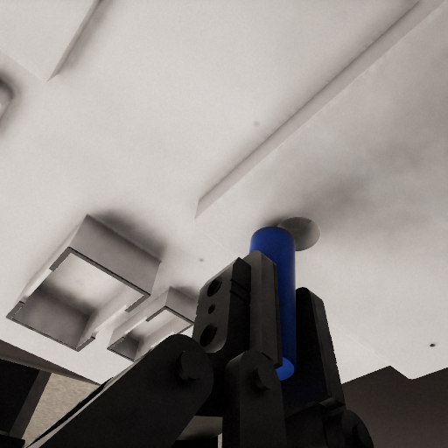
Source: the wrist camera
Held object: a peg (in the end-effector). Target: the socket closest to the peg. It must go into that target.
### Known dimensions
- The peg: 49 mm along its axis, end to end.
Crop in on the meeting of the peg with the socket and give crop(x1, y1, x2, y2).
crop(200, 170, 360, 330)
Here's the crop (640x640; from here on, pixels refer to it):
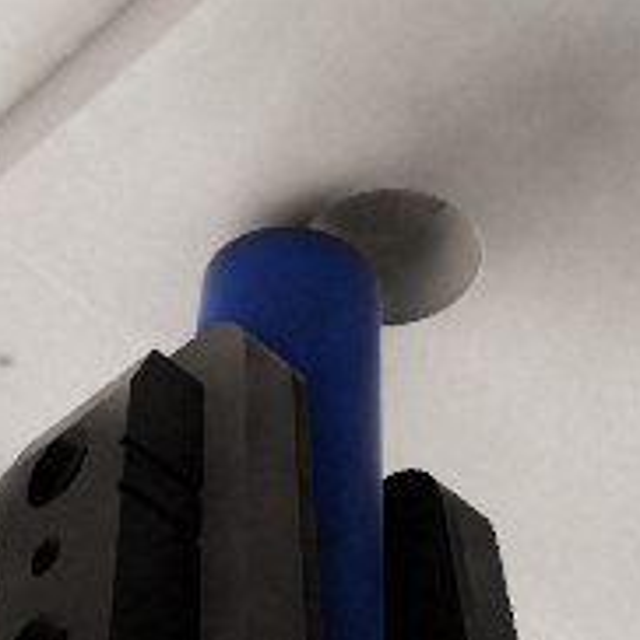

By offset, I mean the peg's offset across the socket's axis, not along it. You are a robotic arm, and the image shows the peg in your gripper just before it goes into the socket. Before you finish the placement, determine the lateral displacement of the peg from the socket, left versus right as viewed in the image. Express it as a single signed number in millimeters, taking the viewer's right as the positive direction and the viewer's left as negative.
-9 mm

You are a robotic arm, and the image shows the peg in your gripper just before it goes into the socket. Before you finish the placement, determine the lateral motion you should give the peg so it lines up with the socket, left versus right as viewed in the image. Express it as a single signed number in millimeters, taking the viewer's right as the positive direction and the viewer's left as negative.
+9 mm

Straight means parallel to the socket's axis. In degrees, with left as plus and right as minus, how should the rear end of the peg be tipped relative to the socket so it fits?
-3.7°

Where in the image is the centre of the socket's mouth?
[388, 260]

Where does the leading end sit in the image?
[290, 289]

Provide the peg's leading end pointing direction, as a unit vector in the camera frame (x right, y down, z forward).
[0.14, -0.65, 0.75]

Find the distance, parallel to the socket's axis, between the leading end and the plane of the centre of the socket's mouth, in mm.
4 mm

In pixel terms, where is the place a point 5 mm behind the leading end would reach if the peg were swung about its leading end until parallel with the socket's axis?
[291, 327]

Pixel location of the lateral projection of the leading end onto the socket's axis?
[391, 290]

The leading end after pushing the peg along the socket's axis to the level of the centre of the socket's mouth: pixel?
[289, 259]
